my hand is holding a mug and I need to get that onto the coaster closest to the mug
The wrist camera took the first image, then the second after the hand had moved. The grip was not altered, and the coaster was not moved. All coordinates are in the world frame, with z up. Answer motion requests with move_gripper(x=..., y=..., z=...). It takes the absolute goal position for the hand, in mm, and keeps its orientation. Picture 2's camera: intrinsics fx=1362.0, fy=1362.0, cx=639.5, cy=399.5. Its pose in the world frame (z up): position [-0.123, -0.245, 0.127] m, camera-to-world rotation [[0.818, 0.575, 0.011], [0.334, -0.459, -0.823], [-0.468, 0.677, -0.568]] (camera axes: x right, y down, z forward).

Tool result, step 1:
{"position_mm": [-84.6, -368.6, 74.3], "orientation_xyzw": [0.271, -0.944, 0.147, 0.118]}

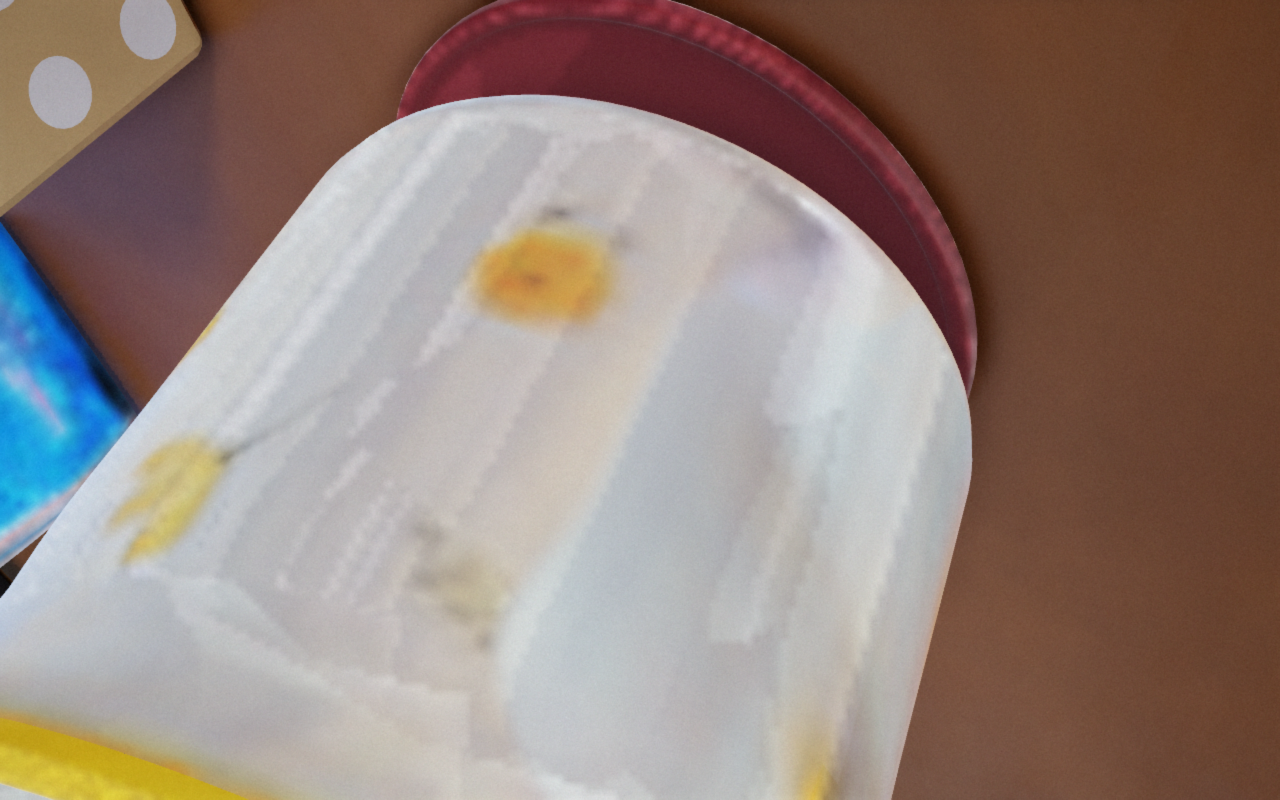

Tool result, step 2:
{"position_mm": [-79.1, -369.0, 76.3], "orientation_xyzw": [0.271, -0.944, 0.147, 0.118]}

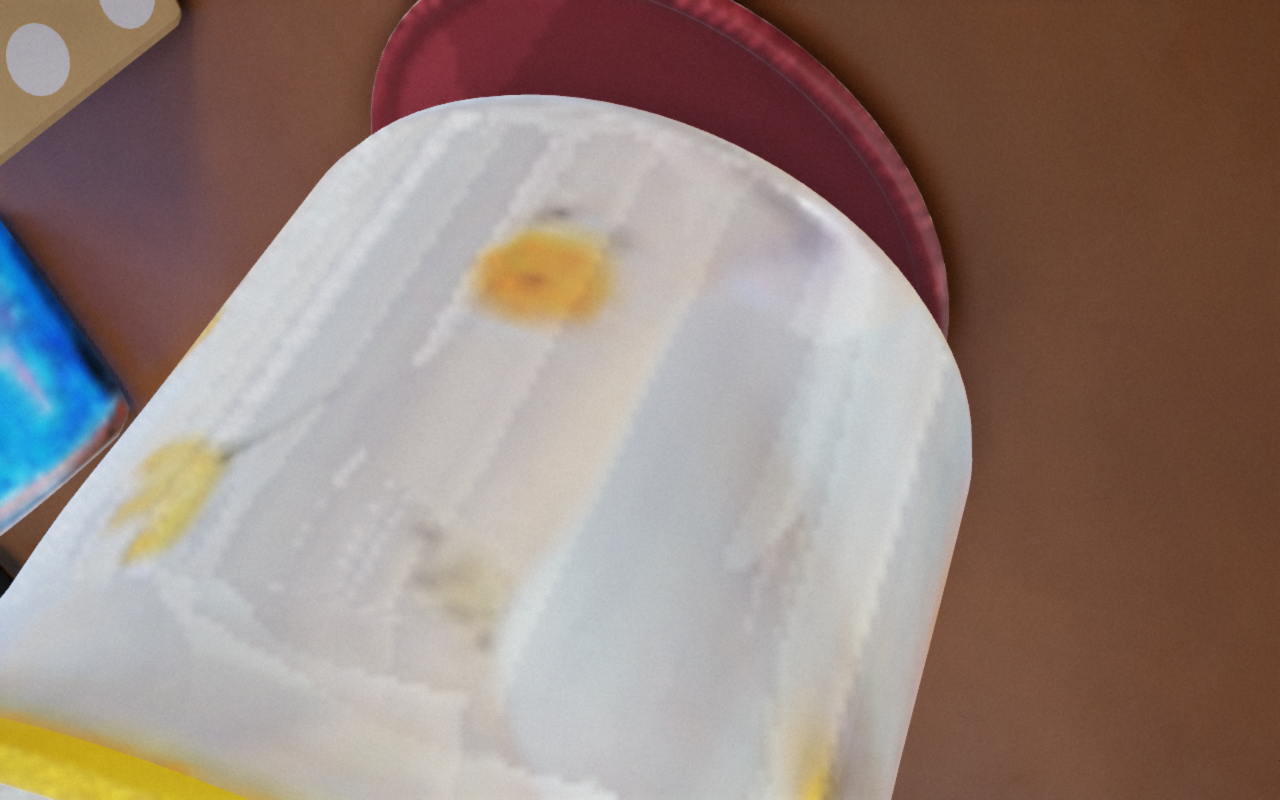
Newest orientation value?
[0.271, -0.944, 0.147, 0.118]
